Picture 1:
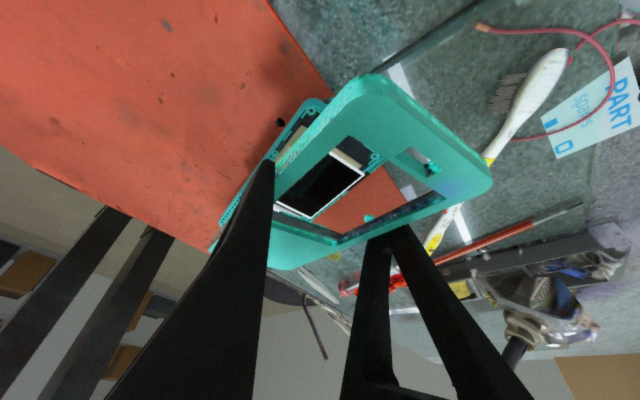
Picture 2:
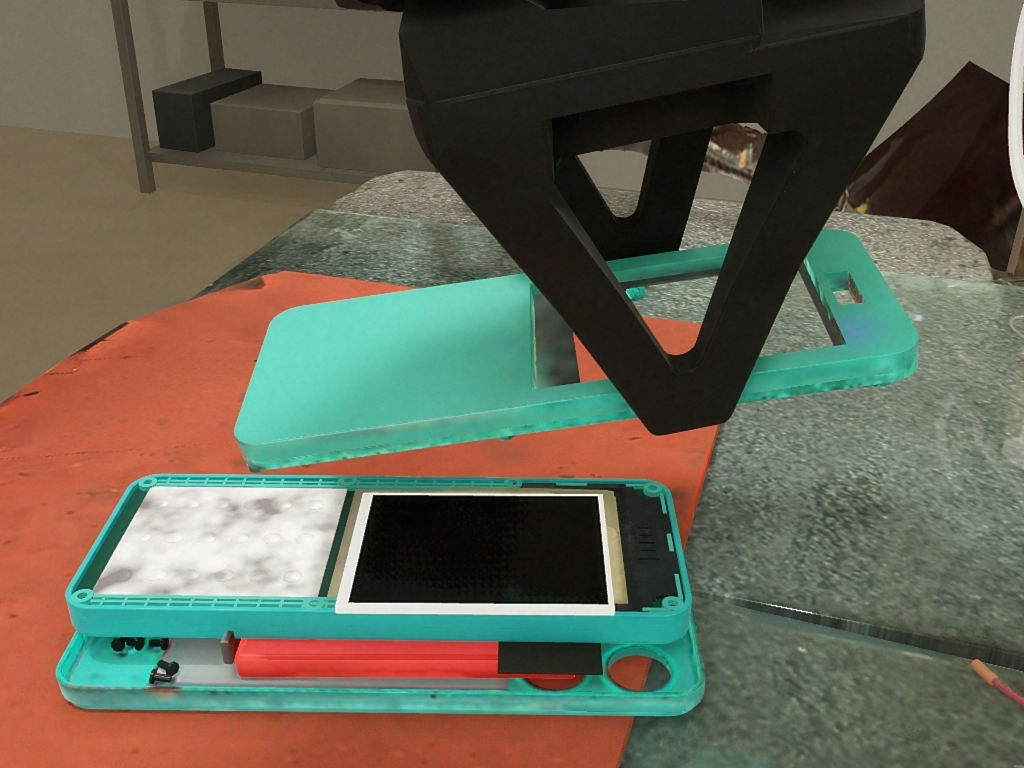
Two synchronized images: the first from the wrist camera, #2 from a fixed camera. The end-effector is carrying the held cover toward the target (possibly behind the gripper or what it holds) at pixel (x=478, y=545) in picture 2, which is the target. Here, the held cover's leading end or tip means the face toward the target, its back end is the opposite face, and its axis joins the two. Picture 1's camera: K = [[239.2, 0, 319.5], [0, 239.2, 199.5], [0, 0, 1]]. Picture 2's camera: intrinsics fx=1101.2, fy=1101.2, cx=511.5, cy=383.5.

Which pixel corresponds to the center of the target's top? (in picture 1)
[308, 185]
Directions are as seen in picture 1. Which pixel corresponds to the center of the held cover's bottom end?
[302, 213]
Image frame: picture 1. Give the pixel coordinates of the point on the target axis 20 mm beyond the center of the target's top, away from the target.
[305, 211]
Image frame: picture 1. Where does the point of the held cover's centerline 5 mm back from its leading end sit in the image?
[301, 223]
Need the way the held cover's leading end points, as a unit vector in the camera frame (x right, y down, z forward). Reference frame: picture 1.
[0.06, -0.85, 0.52]
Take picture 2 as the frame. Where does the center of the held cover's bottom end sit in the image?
[558, 363]
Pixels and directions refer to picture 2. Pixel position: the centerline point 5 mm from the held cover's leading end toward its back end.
[555, 342]
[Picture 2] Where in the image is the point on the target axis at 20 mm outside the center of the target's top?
[477, 462]
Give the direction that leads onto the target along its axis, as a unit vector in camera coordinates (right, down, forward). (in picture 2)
[0.00, 0.89, 0.46]
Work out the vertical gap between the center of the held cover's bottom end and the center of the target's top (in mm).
37 mm
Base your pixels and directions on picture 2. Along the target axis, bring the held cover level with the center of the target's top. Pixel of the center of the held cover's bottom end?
[555, 516]
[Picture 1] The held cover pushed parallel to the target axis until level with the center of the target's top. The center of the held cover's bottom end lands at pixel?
[309, 159]
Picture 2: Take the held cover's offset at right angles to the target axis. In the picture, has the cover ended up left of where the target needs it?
No
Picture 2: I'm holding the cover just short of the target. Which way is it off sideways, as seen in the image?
Right.
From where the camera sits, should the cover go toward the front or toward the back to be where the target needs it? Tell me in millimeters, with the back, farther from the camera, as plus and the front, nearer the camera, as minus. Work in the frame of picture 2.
-11 mm
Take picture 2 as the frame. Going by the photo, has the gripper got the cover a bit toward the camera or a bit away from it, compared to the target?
A bit away from the camera, 11 mm.
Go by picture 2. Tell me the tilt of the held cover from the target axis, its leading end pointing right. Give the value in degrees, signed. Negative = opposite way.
9
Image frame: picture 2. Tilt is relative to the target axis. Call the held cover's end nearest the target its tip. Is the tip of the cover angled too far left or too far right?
Too far right
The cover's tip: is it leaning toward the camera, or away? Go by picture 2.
away
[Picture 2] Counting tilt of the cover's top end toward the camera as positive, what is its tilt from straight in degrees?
6°
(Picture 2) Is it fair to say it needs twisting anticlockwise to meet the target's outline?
No
